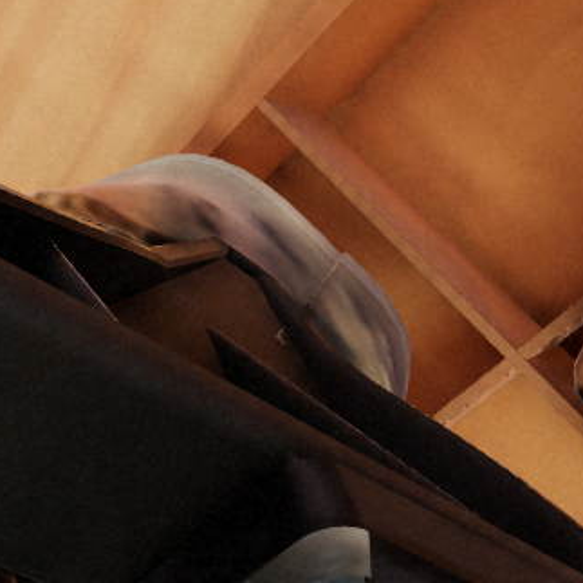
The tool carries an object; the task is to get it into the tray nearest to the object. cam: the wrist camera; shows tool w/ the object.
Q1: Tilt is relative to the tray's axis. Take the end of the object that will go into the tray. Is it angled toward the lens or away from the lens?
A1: Away from the lens
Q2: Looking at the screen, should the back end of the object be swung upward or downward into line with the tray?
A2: upward
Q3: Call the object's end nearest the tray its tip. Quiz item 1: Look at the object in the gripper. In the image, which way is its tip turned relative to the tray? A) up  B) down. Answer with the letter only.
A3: A
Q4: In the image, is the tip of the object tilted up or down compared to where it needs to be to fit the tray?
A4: up
